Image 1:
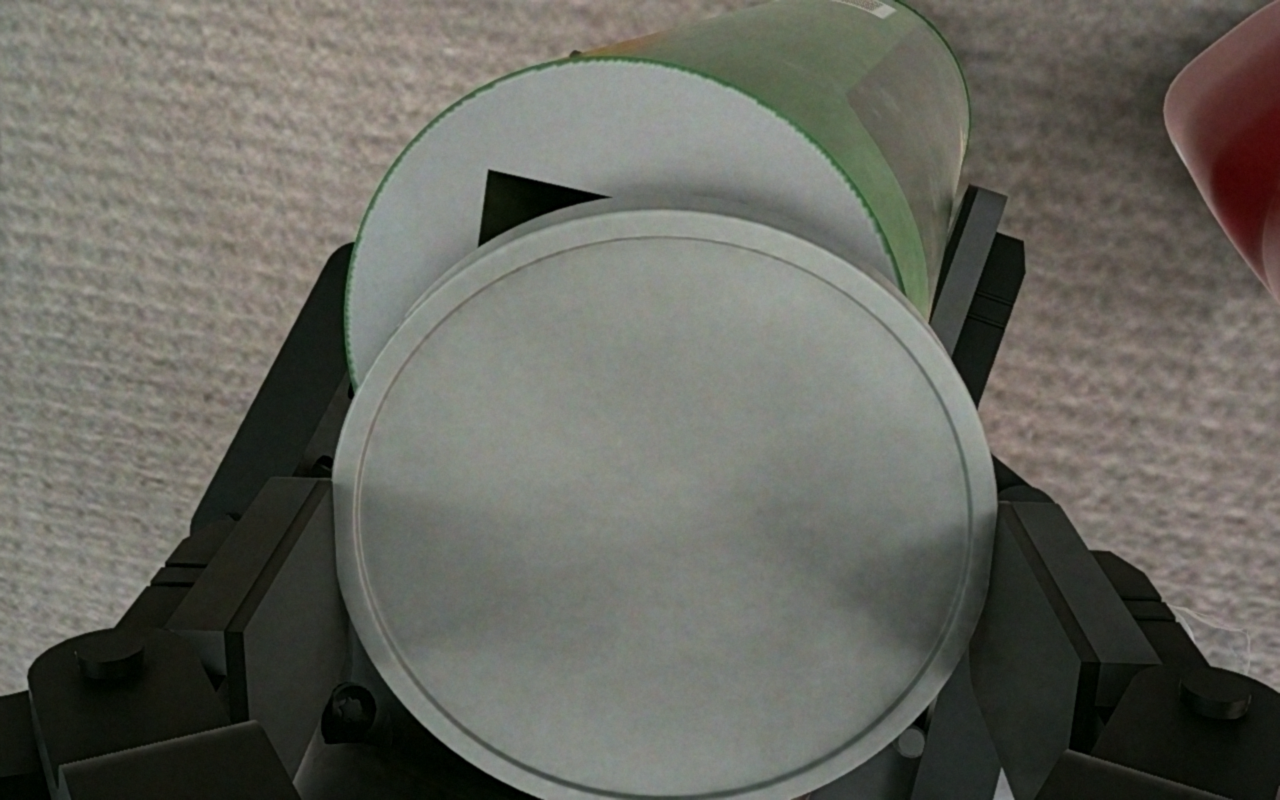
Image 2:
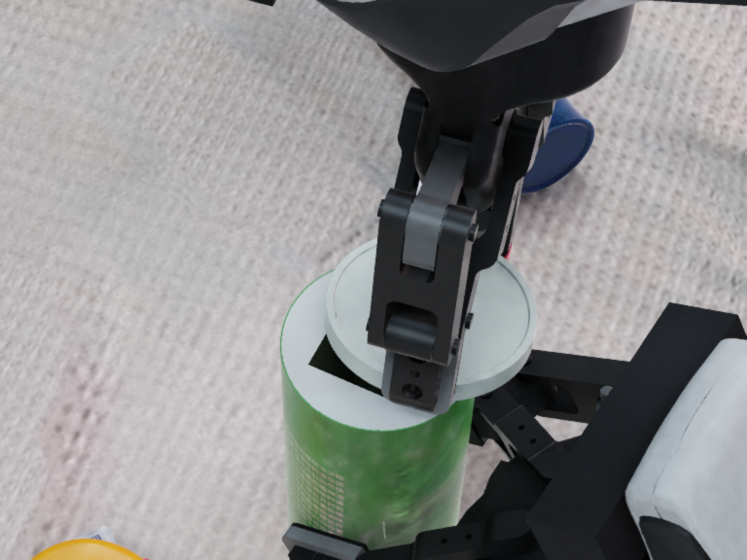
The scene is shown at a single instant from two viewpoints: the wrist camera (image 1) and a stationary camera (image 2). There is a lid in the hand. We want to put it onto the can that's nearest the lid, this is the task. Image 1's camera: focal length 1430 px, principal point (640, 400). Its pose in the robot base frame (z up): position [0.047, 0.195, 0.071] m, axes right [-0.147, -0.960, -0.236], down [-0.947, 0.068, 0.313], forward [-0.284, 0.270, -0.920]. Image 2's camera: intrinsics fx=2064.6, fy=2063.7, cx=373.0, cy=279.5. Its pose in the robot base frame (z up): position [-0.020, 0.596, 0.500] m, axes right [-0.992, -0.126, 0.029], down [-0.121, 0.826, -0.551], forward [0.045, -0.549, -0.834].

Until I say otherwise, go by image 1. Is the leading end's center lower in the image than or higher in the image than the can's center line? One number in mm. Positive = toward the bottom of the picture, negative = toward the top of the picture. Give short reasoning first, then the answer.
Leading end at (662, 508), can at (614, 358)
Gap along the axis ≈ 8.1 mm
Pushed straight on, it lands at (678, 481)
Its miss has a component of 117.8 px toward the bottom of the picture
Scale that way ≈ 8.35 px/mm
Offset = 117.8 / 8.35 = 14.1 mm
Answer: 14.1

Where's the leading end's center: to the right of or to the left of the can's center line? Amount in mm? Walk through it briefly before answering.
Leading end at (662, 508), can at (614, 358)
Gap along the axis ≈ 8.1 mm
Pushed straight on, it lands at (678, 481)
Its miss has a component of 64.6 px to the right
Scale that way ≈ 8.65 px/mm
Offset = 64.6 / 8.65 = 7.5 mm
Answer: right, 7.5 mm

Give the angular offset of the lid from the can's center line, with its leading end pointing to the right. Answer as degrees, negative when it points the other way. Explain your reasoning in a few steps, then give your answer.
Leading end at (662, 508)
10 mm back along its center line: (660, 547)
If it were straight, that would be at (640, 545)
The difference has a component of 19.3 px to the right
At about 9.58 px/mm, that's 19.3 / 9.58 = 2.0 mm
Its rear end leans asin(2.0 / 10) = 12° that way, so its leading end points to the left
Answer: -12

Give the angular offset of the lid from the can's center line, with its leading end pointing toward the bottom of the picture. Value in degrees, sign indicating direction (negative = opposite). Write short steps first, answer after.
Leading end at (662, 508)
10 mm back along its center line: (660, 547)
If it were straight, that would be at (640, 545)
The difference has a component of 0.7 px toward the bottom of the picture
At about 8.95 px/mm, that's 0.7 / 8.95 = 0.1 mm
Its rear end leans asin(0.1 / 10) = 1° that way, so its leading end points toward the top of the picture
Answer: -1
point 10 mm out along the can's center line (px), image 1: (590, 385)
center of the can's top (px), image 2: (380, 343)
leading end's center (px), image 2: (429, 322)
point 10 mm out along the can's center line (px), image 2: (381, 326)
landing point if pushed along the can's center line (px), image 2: (427, 335)

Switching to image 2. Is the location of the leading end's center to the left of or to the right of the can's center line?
right

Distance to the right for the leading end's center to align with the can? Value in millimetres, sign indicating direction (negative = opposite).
-15.3
